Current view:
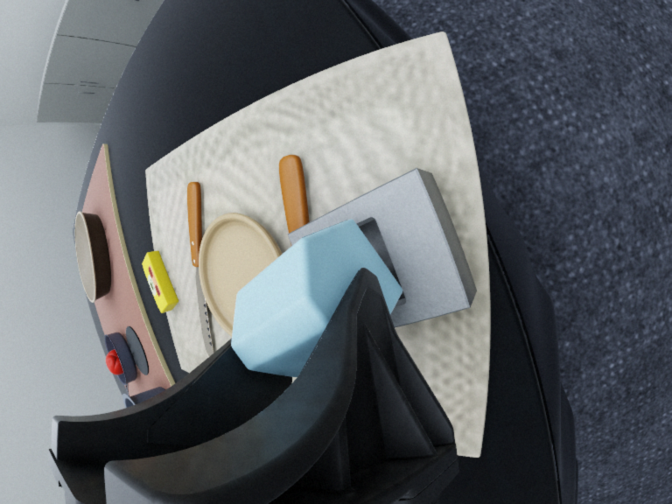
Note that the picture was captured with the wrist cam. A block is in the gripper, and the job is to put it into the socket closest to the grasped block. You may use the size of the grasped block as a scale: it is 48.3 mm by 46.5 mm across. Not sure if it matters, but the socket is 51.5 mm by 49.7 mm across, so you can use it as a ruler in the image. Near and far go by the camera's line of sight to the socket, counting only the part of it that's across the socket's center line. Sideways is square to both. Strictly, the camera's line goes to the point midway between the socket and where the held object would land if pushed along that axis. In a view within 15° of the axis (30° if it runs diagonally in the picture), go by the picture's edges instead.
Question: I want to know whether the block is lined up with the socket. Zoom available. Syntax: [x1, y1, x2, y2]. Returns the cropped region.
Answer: [160, 100, 490, 430]
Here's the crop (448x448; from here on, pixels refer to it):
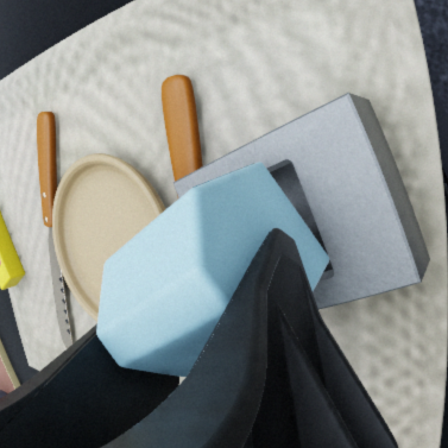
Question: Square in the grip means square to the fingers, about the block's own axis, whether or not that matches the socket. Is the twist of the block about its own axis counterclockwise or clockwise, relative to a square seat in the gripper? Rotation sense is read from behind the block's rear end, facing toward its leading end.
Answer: counterclockwise
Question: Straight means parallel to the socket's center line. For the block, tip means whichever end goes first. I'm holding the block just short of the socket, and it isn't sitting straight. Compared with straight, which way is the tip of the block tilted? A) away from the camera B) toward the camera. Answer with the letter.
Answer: A
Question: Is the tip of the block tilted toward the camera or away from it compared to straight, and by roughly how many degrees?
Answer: Away from the camera, 6°
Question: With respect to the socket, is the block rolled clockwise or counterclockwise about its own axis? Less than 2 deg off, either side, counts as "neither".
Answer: counterclockwise
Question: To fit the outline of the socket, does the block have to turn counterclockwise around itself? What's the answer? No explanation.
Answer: no
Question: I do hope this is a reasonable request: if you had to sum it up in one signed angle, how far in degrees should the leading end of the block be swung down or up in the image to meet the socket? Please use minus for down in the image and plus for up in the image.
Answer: -8°
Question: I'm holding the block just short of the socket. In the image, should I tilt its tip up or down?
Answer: Down
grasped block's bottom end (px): (253, 239)
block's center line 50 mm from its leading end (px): (196, 287)
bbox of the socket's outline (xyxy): [200, 157, 336, 302]
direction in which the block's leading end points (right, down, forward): [0.38, -0.23, 0.89]
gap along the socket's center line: 8.3 mm
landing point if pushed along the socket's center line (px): (263, 234)
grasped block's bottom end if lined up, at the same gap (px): (254, 239)
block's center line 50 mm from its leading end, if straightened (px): (174, 273)
